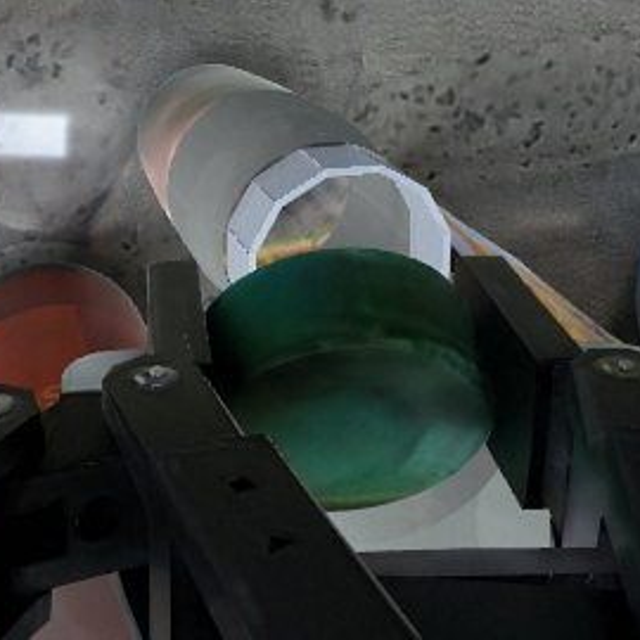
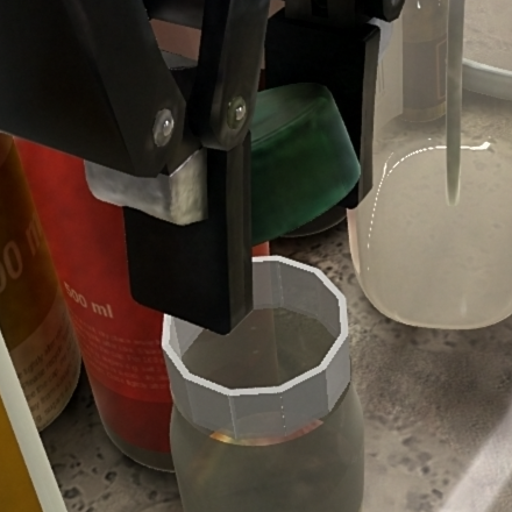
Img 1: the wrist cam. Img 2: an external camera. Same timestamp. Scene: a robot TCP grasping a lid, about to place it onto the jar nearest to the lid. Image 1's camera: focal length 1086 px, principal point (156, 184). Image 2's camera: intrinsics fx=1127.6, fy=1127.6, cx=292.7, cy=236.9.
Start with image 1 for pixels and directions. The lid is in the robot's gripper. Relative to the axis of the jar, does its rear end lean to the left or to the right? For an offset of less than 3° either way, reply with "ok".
left
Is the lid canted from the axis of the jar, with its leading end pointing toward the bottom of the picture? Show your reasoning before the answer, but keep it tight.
Leading end at (328, 340)
10 mm back along its center line: (338, 393)
If it were straight, that would be at (352, 369)
The difference has a component of 27.4 px toward the bottom of the picture
At about 6.34 px/mm, that's 27.4 / 6.34 = 4.3 mm
Its rear end leans asin(4.3 / 10) = 25° that way, so its leading end points toward the top of the picture
So: no
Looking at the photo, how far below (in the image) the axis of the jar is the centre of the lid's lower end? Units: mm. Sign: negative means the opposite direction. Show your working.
Leading end at (328, 340), jar at (350, 269)
Gap along the axis ≈ 18.9 mm
Pushed straight on, it lands at (289, 293)
Its miss has a component of 20.1 px toward the bottom of the picture
Scale that way ≈ 5.57 px/mm
Offset = 20.1 / 5.57 = 3.6 mm
So: 3.6
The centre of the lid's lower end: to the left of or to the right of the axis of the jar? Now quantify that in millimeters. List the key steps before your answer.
Leading end at (328, 340), jar at (350, 269)
Gap along the axis ≈ 18.9 mm
Pushed straight on, it lands at (289, 293)
Its miss has a component of 60.2 px to the left
Scale that way ≈ 5.7 px/mm
Offset = 60.2 / 5.7 = 10.6 mm
So: left, 10.6 mm
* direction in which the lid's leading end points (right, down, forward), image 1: [-0.03, -0.67, 0.74]
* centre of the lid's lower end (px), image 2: (258, 210)
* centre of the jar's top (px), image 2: (254, 321)
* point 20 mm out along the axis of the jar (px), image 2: (244, 247)
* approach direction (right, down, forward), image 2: [0.07, 0.72, 0.69]
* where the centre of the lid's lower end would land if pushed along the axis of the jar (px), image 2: (267, 280)
